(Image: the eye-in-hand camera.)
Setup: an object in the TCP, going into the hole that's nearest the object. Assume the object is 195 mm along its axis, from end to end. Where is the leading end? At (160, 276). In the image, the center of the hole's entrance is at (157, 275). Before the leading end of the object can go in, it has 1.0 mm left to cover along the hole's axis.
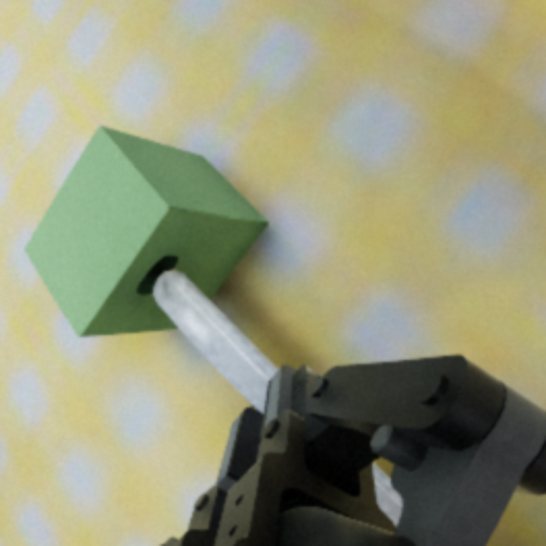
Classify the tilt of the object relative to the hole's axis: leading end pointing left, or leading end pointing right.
Left
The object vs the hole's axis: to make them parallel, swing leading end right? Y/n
Yes
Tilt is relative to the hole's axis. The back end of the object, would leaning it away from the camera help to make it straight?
No
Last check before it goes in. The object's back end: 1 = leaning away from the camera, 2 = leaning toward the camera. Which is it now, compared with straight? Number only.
1
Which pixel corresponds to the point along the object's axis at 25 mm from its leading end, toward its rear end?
(205, 327)
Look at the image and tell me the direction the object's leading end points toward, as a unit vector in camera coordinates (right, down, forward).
[-0.67, -0.57, 0.47]
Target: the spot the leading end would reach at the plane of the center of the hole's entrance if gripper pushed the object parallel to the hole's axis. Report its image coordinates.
(158, 274)
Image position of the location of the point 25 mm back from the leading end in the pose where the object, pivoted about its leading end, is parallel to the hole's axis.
(202, 328)
